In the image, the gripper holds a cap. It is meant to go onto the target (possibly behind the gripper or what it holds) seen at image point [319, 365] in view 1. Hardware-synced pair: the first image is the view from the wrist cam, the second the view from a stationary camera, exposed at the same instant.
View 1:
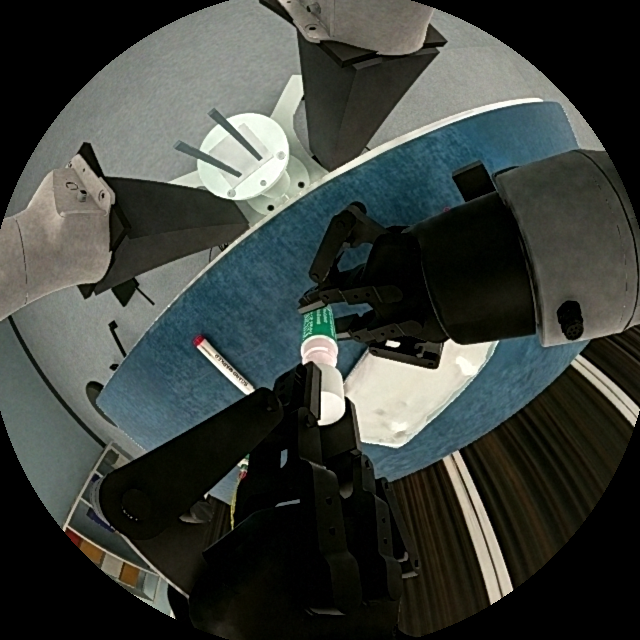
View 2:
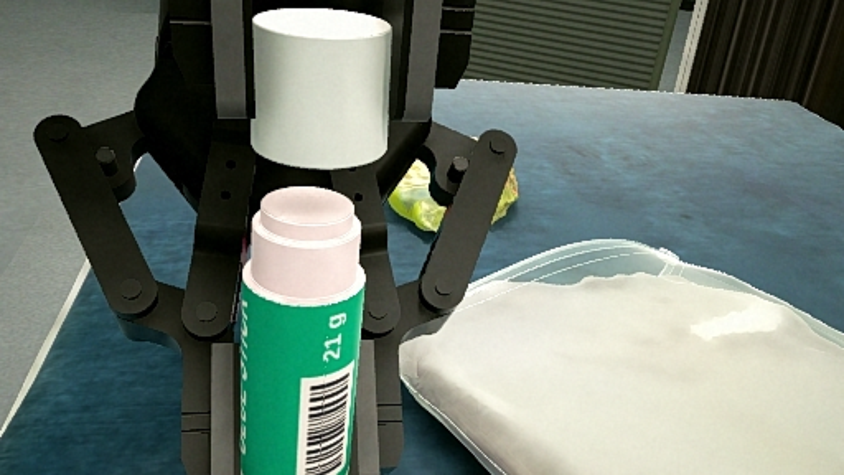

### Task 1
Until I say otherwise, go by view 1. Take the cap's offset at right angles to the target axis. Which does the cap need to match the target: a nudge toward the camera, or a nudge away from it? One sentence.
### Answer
It needs a nudge toward the camera.
